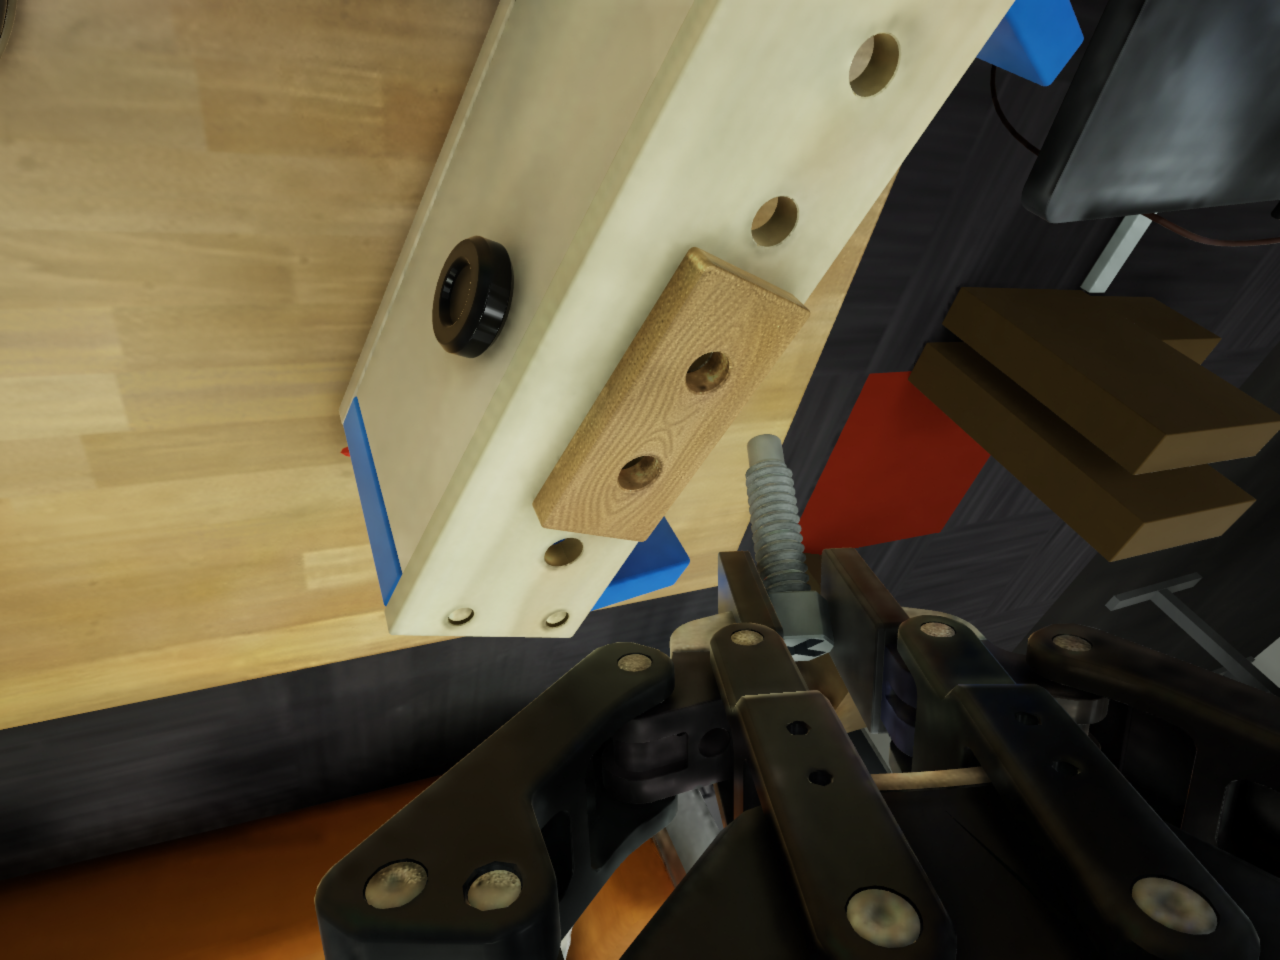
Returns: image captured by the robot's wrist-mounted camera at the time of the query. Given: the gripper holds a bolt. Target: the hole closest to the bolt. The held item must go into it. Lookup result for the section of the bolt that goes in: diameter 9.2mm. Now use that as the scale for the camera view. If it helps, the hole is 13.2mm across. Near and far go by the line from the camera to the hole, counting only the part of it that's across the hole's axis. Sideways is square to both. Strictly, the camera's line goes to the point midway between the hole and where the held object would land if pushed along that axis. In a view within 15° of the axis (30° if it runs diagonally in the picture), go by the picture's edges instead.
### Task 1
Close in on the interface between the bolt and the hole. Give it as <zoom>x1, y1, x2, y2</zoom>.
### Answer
<zoom>650, 300, 940, 590</zoom>
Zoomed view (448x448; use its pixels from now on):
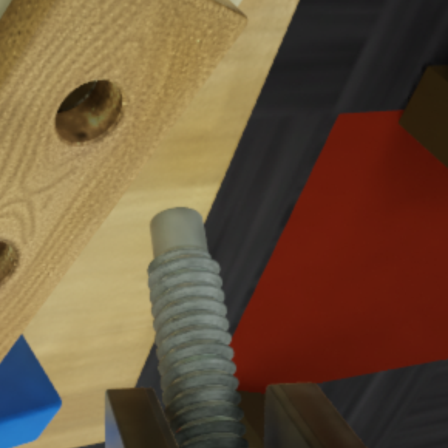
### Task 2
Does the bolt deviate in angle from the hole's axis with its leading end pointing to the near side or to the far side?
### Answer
Near side
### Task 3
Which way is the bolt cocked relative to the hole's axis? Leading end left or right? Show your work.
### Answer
Leading end at (175, 220)
30 mm back along its center line: (200, 392)
If it were straight, that would be at (280, 351)
The difference has a component of 89.0 px left
At about 6.99 px/mm, that's 89.0 / 6.99 = 12.7 mm
Its back end leans asin(12.7 / 30) = 25° that way, so its leading end points right
Answer: Right
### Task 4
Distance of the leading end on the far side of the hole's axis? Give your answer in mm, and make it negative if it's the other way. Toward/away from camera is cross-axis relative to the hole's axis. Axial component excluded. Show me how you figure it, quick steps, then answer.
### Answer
Leading end at (175, 220), hole at (90, 113)
Gap along the axis ≈ 29.6 mm
Pushed straight in, it lands at (91, 115)
Its miss has a component of 2.0 px to the far side
Scale that way ≈ 3.97 px/mm
Offset = 2.0 / 3.97 = 0.5 mm
Answer: 0.5
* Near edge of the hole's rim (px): (73, 92)
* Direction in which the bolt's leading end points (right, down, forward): [-0.04, -0.86, 0.50]
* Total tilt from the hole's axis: 25°
